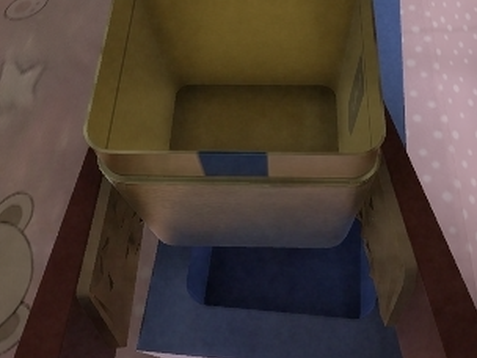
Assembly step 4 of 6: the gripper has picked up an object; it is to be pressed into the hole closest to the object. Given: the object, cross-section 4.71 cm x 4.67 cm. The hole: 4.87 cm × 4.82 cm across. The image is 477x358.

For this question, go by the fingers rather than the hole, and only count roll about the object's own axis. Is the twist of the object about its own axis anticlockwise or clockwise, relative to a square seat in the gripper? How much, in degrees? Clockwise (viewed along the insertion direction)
5 degrees clockwise
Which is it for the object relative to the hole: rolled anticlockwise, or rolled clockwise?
anticlockwise
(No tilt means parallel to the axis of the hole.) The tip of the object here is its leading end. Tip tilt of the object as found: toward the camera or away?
As found, the tip is tilted 2° away from the camera.
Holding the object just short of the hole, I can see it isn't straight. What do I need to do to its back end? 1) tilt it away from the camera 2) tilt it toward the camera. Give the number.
1
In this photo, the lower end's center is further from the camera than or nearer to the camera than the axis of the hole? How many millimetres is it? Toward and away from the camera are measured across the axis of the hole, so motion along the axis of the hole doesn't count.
13 mm further
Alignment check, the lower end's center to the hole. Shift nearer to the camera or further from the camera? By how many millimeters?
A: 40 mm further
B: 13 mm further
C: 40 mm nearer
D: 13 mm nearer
D
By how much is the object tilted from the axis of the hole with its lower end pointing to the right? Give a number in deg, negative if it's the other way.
-1
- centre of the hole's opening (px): [285, 220]
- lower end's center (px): [253, 158]
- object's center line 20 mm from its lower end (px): [249, 120]
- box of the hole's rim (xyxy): [182, 137, 376, 321]
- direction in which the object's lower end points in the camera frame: [0.01, 0.44, 0.90]
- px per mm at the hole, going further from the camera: 3.5
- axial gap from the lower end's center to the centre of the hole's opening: 14 mm
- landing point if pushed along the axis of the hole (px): [256, 179]
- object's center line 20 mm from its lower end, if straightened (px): [247, 118]
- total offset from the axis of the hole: 15 mm
